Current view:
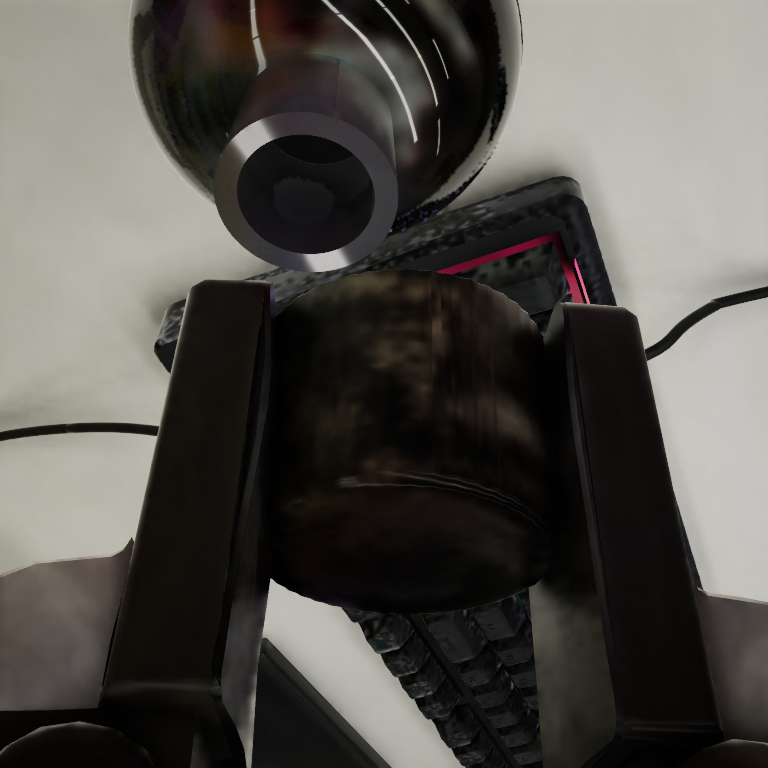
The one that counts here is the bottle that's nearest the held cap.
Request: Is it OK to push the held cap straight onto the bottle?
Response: Not yet. Swing the held cap's back end 12° toward the viewer, pivoting on its leading end. Move the held cap 11.9 mm to the left and 1.5 mm away from the viewer. Then push it straight on.

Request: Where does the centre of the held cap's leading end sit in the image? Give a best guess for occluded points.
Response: (403, 362)

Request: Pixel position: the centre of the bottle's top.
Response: (305, 197)

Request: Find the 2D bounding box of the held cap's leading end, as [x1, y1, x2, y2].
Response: [261, 266, 546, 437]

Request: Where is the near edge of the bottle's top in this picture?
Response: (309, 111)

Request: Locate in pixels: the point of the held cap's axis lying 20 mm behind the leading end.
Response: (401, 555)

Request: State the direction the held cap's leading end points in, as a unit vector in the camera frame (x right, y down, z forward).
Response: [0.02, -0.81, 0.59]

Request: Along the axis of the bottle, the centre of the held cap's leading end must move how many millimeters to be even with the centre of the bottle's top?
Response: 30.4 mm

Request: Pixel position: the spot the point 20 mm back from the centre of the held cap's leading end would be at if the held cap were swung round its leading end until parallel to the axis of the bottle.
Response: (402, 528)

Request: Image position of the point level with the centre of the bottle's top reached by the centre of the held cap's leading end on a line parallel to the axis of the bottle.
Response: (405, 196)
